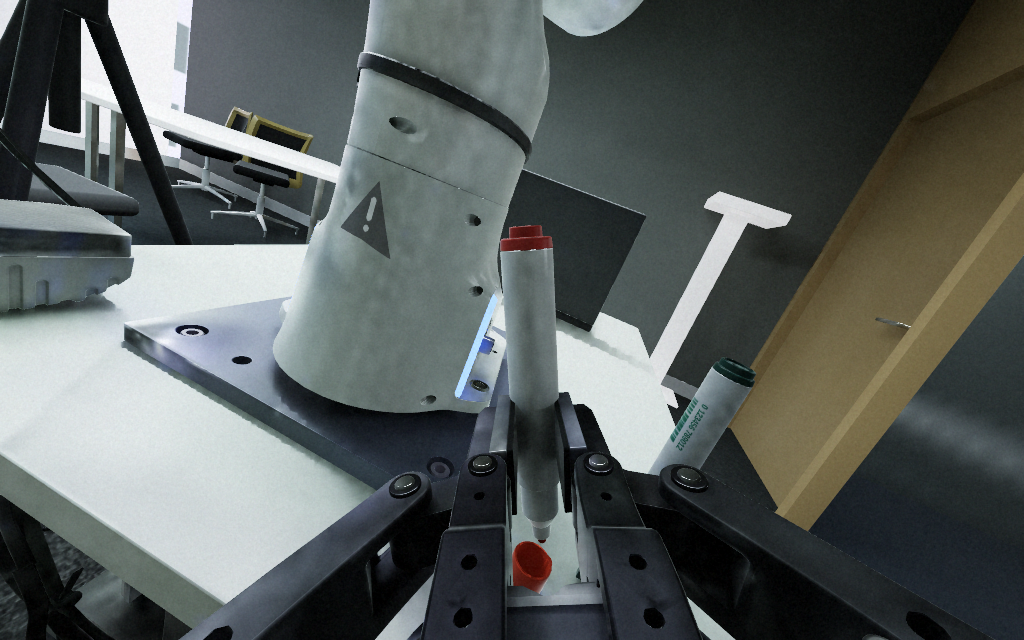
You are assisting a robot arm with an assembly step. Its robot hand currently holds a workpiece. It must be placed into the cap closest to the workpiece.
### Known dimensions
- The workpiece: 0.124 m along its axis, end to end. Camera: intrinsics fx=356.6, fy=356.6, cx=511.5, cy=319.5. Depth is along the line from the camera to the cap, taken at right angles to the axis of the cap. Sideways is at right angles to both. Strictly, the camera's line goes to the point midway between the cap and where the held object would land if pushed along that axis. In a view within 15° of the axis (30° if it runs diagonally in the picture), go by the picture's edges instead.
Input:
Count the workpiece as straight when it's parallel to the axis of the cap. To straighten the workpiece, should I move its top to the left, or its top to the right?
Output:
Top to the right

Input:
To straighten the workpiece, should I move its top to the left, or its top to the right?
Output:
Top to the right

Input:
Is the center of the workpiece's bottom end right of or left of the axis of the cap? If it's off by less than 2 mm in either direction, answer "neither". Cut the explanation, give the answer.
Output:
neither

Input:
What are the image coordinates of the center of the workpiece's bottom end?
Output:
[542, 541]

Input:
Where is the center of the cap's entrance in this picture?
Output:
[533, 559]

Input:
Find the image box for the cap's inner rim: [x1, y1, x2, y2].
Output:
[516, 543, 549, 577]

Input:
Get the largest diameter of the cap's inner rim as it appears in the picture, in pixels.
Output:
39

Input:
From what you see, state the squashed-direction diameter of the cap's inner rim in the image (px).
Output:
28

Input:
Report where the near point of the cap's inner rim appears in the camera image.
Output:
[526, 573]

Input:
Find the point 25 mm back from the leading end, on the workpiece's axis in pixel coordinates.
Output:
[539, 487]

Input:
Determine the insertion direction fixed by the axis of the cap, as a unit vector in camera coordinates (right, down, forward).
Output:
[-0.34, 0.90, 0.28]

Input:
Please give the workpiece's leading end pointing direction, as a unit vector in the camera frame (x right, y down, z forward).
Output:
[0.06, 0.97, 0.22]

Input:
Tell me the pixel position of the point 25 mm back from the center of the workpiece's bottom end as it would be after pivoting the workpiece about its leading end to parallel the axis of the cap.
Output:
[565, 494]

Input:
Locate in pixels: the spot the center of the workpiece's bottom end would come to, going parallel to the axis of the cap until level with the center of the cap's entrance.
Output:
[533, 559]
